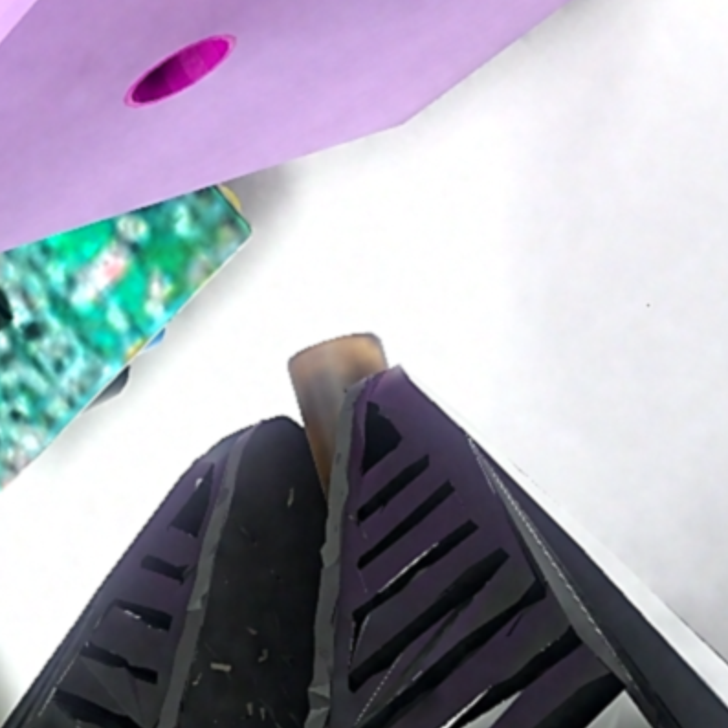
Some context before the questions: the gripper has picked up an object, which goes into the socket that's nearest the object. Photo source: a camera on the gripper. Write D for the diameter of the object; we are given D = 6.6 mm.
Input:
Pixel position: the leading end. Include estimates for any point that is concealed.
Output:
[332, 349]

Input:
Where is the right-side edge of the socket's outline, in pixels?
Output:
[229, 42]

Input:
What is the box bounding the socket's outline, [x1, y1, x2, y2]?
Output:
[131, 38, 228, 103]

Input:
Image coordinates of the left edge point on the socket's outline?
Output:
[131, 100]

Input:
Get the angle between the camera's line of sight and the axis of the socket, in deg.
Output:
74 deg

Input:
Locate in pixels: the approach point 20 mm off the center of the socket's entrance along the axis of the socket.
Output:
[333, 336]

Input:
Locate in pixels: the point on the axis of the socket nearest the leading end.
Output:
[338, 344]

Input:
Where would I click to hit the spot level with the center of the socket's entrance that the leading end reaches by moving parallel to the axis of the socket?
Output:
[178, 83]

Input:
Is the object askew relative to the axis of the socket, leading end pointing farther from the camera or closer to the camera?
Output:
Farther

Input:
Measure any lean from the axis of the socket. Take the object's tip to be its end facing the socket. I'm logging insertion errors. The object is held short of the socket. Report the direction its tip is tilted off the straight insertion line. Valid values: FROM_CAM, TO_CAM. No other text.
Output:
FROM_CAM

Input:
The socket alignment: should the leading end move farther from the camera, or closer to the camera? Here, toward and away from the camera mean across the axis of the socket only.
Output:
Closer

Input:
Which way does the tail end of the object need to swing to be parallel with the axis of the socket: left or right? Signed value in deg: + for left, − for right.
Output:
-13
